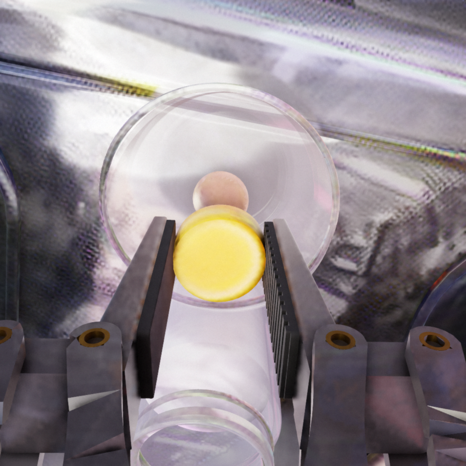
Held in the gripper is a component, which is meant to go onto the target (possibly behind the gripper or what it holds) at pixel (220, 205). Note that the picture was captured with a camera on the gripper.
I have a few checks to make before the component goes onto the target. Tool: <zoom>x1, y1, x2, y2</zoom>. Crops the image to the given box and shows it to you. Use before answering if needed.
<zoom>150, 160, 310, 320</zoom>
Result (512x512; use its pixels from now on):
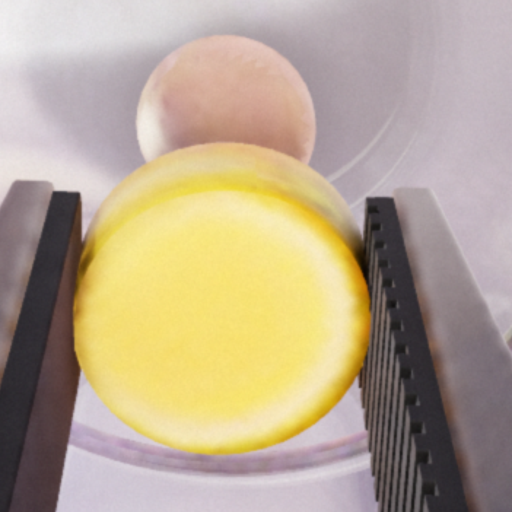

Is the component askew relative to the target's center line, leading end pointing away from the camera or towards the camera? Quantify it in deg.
3° away

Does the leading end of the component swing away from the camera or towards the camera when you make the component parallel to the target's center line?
towards

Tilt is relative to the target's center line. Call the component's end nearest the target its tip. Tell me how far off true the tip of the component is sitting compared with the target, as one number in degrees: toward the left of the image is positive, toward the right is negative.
2°

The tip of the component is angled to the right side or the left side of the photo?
It is angled to the left side.

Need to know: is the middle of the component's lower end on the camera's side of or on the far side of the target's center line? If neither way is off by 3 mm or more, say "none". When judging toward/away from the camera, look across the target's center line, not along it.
none

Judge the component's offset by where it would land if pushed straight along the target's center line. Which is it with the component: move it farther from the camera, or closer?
Move it closer to the camera, 2.1 mm.
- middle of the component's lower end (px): (222, 270)
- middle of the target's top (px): (225, 146)
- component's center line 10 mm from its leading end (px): (220, 308)
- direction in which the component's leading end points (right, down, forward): [0.00, -0.38, 0.93]
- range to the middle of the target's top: 19.4 cm
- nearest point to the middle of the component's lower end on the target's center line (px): (208, 251)
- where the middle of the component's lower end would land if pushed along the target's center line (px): (237, 163)
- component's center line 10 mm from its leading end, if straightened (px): (217, 313)
